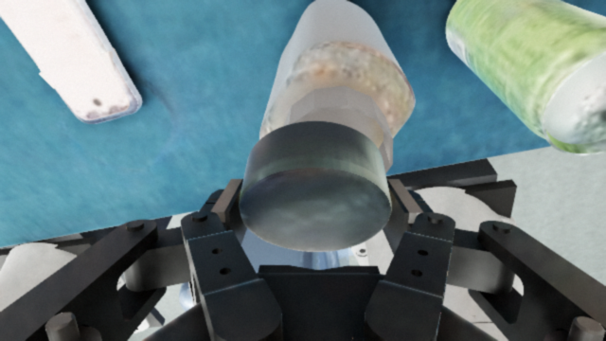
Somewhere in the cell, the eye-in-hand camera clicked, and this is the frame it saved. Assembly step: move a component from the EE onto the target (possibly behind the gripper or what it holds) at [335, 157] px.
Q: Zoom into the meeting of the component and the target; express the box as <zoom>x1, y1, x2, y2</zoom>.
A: <zoom>180, 10, 490, 320</zoom>
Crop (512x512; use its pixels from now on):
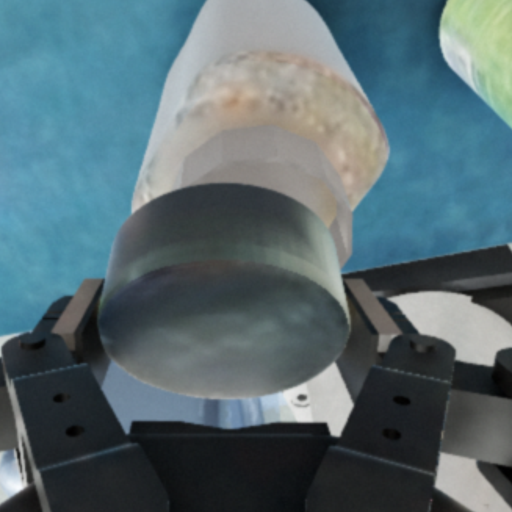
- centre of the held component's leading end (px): (223, 267)
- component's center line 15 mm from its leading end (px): (223, 311)
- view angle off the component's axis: 49°
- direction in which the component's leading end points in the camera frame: [0.02, -0.76, 0.65]
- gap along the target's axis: 11.8 mm
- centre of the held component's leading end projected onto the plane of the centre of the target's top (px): (223, 242)
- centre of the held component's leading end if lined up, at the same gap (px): (259, 268)
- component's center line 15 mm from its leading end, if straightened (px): (222, 303)

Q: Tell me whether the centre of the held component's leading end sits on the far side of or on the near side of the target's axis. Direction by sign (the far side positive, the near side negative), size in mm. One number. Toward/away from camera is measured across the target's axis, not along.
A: -0.7

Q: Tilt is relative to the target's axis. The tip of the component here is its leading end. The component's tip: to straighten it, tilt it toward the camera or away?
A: Away, by 12°.
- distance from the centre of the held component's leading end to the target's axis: 10.0 mm
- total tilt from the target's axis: 12°
